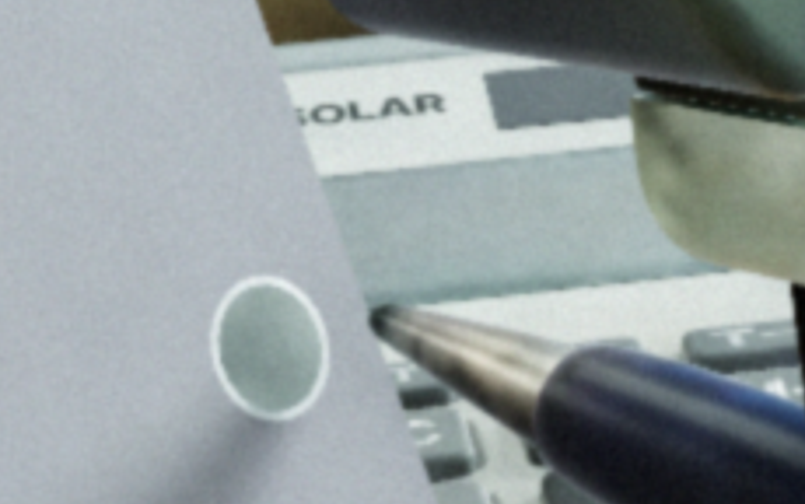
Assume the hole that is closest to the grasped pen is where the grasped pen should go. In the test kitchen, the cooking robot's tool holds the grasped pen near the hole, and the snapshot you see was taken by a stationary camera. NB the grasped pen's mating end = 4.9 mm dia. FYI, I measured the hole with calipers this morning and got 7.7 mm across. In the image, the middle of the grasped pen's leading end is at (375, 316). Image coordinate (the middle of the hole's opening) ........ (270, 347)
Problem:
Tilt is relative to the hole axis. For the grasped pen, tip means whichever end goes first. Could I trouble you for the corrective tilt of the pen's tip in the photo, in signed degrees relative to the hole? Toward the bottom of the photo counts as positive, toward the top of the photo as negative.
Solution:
+28°

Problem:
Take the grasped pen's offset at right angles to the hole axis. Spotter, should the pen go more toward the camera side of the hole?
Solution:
Yes

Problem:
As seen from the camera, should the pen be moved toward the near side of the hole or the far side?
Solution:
near

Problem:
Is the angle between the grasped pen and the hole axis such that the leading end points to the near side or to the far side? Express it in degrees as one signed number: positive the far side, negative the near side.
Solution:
-1
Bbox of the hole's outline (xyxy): [218, 284, 322, 411]
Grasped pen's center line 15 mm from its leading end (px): (549, 393)
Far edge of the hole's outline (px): (319, 334)
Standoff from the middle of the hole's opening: 2.5 mm
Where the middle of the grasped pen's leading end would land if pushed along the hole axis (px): (349, 323)
